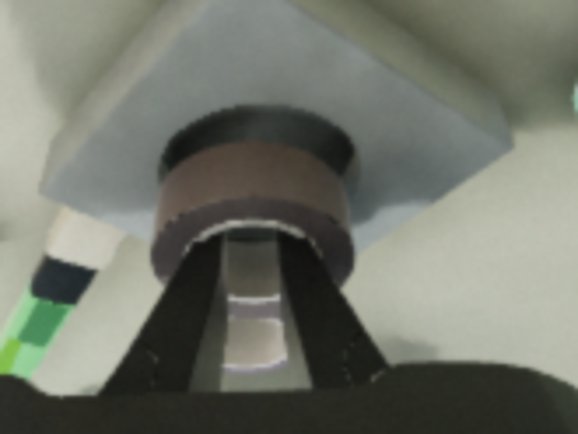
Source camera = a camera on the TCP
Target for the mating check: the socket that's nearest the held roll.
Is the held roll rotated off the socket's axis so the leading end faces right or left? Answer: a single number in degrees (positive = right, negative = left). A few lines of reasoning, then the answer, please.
Leading end at (251, 207)
10 mm back along its center line: (252, 245)
If it were straight, that would be at (253, 245)
The difference has a component of 0.7 px left
At about 4.87 px/mm, that's 0.7 / 4.87 = 0.1 mm
Its tail end leans asin(0.1 / 10) = 1° that way, so its leading end points right
Final answer: 1
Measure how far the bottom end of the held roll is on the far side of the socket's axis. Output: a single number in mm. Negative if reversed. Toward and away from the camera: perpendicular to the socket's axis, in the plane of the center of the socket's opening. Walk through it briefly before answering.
Leading end at (251, 207), socket at (259, 178)
Gap along the axis ≈ 1.3 mm
Pushed straight in, it lands at (251, 203)
Its miss has a component of 24.3 px away from the camera
Scale that way ≈ 3.06 px/mm
Offset = 24.3 / 3.06 = 7.9 mm
Final answer: 7.9
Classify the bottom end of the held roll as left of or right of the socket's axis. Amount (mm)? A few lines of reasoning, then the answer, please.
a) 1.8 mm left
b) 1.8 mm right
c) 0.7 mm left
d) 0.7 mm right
Leading end at (251, 207), socket at (259, 178)
Gap along the axis ≈ 1.3 mm
Pushed straight in, it lands at (251, 203)
Its miss has a component of 8.3 px left
Scale that way ≈ 4.7 px/mm
Offset = 8.3 / 4.7 = 1.8 mm
Final answer: a
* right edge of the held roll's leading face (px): (347, 205)
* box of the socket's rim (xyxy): [158, 104, 360, 239]
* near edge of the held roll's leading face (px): (249, 139)
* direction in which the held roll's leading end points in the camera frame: [0.02, -0.69, 0.73]
